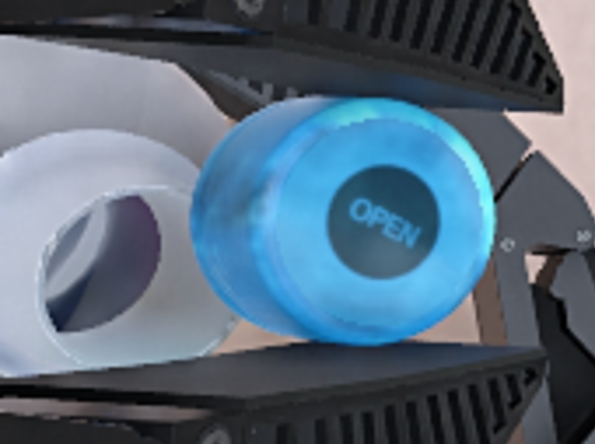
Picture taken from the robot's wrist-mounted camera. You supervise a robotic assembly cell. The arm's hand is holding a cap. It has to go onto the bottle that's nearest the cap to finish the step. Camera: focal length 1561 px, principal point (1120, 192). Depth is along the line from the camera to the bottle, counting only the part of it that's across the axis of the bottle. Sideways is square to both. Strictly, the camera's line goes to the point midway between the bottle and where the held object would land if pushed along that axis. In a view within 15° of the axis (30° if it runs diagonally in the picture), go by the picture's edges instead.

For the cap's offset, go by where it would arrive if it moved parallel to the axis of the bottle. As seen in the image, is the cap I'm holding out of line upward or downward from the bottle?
upward
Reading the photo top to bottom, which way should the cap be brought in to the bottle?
Toward the bottom
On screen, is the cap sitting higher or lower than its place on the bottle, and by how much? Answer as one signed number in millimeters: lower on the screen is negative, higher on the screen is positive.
+14.0 mm
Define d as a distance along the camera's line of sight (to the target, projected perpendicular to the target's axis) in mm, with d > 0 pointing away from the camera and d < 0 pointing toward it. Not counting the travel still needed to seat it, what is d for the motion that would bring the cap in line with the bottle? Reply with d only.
-14.1
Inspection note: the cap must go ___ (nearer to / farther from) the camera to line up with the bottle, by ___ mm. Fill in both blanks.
Nearer to, 14.1 mm
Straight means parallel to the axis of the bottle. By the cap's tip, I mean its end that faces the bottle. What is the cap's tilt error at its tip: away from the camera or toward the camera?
The tip is off by 3° away from the camera.
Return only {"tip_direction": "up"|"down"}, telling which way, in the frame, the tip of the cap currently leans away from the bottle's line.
{"tip_direction": "down"}
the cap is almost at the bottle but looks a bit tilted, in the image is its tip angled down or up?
its tip is angled down.
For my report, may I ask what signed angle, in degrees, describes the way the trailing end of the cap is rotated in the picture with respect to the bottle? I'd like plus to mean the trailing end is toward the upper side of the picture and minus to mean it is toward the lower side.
+5°
